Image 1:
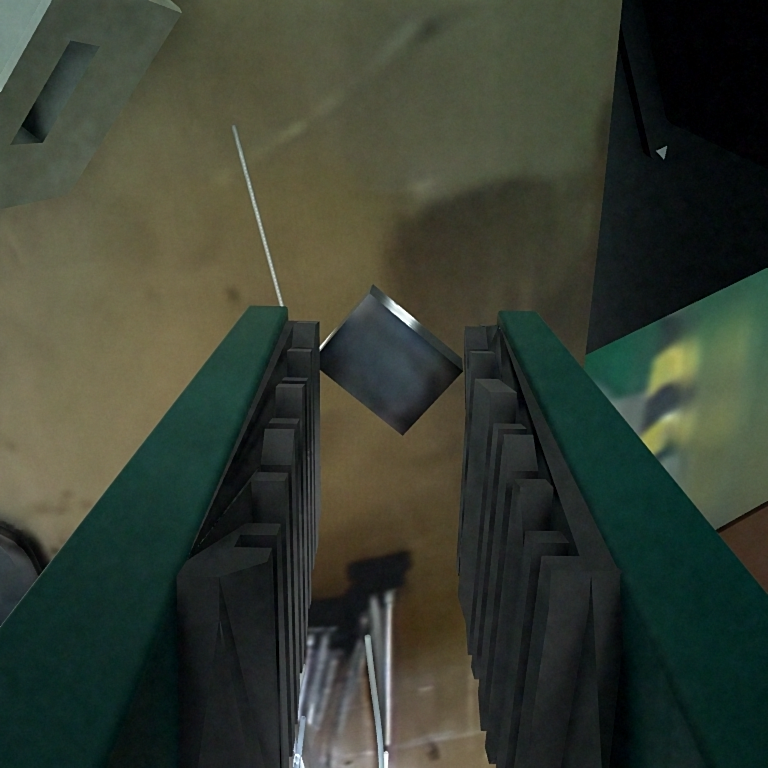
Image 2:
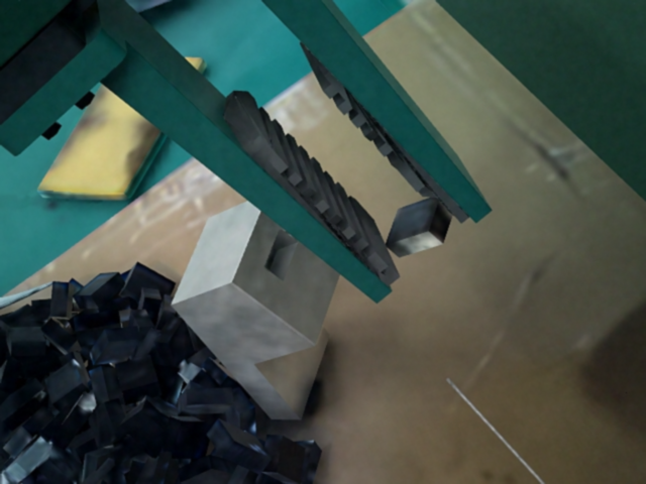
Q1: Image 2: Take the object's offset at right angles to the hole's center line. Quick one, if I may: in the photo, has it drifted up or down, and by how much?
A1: Down, 4.6 mm

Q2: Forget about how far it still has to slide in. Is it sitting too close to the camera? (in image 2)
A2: No

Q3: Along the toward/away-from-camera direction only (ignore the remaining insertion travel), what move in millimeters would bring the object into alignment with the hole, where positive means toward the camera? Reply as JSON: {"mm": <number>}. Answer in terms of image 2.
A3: {"mm": 2.1}
